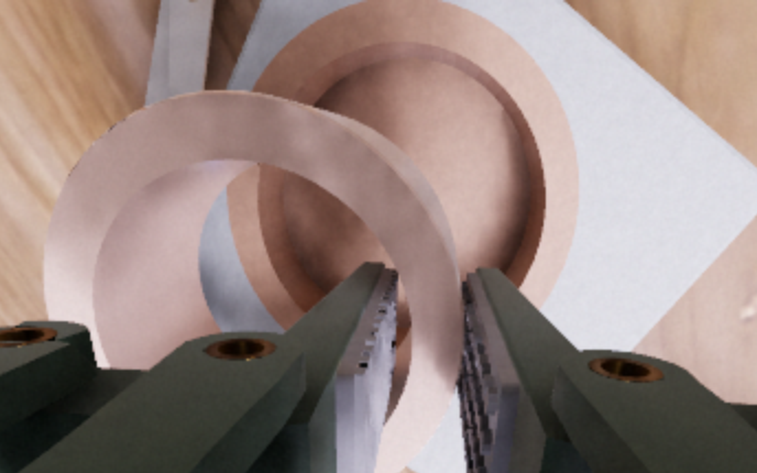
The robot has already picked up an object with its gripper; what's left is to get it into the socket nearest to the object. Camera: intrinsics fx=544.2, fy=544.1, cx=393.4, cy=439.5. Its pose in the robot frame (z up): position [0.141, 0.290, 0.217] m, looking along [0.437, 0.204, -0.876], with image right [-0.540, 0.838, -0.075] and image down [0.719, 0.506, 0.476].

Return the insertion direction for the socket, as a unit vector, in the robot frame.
[0.00, 0.00, -1.00]
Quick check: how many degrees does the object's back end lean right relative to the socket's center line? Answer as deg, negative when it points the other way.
0
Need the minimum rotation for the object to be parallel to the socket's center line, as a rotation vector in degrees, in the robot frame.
[0, 0, 0]
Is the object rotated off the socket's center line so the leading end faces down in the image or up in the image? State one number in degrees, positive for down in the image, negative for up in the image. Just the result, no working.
0
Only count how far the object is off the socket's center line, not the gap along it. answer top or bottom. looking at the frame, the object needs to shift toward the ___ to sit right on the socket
top
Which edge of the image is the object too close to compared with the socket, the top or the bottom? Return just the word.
bottom
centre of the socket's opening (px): [399, 217]
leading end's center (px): [309, 280]
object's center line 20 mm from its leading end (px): [291, 299]
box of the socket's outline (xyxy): [258, 41, 544, 354]
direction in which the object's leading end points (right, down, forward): [0.08, -0.48, 0.88]
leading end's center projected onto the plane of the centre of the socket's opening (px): [322, 266]
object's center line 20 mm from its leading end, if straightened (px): [291, 299]
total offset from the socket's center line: 26.7 mm
